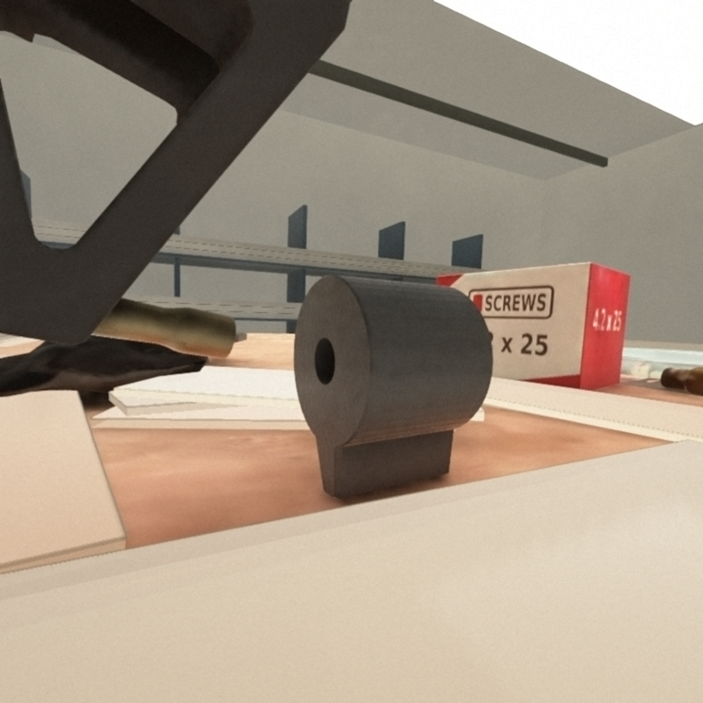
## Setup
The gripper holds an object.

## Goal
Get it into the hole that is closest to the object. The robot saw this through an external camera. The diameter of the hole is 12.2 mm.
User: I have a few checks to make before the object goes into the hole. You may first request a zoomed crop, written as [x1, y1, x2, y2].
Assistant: [80, 160, 430, 510]
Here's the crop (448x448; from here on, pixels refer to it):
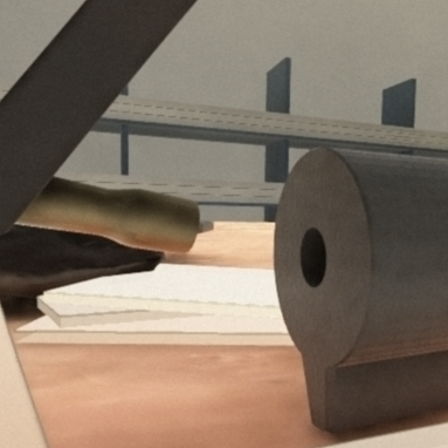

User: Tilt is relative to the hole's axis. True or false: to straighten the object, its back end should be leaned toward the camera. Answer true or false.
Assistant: false

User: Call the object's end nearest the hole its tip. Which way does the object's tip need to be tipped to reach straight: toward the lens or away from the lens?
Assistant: Toward the lens, by 8.5°.

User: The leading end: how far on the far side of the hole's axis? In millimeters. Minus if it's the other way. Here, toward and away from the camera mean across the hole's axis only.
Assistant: 1.2
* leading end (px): (190, 227)
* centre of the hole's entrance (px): (312, 257)
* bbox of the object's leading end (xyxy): [179, 200, 201, 254]
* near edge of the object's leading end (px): (201, 227)
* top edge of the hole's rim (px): (312, 227)
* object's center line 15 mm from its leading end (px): (101, 211)
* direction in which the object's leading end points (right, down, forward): [0.77, 0.15, 0.62]
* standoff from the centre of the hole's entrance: 24.0 mm
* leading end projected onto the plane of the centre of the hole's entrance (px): (309, 228)
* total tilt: 12.8°
